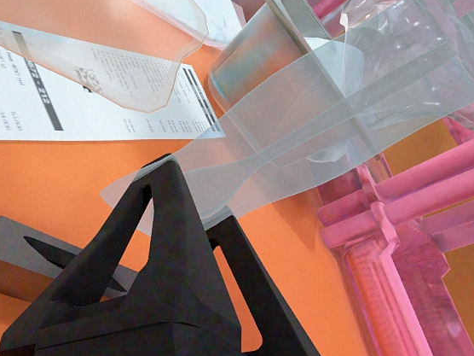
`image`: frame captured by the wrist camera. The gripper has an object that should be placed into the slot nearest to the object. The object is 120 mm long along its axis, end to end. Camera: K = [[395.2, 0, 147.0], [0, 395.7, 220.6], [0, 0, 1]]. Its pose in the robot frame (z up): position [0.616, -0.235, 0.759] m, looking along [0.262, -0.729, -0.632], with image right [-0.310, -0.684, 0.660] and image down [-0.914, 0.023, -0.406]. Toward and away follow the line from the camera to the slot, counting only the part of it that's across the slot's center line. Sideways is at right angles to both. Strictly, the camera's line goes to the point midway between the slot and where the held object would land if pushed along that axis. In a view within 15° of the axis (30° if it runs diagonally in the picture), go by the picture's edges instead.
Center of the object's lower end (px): [140, 227]
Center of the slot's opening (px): [79, 265]
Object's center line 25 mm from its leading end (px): [189, 200]
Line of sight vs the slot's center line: 39.1°
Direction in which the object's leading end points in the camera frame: [-0.75, 0.43, 0.51]
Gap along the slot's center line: 22.1 mm
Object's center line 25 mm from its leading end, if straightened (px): [184, 201]
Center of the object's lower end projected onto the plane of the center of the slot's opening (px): [108, 247]

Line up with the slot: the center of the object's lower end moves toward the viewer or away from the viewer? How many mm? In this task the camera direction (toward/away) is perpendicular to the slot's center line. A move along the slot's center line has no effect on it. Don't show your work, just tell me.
19.3 mm toward

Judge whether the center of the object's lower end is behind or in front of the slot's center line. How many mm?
19.3 mm behind

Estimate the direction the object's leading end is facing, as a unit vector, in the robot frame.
[-0.03, 0.15, -0.99]

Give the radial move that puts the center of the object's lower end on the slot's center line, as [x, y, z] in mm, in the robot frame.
[-6.6, 18.1, 0.0]

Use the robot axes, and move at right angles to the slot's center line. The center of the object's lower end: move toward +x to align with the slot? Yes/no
No

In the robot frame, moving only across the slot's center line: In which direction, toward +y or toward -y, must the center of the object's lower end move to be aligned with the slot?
+y

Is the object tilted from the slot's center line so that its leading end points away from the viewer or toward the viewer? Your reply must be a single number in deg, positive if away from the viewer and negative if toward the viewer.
-8.6
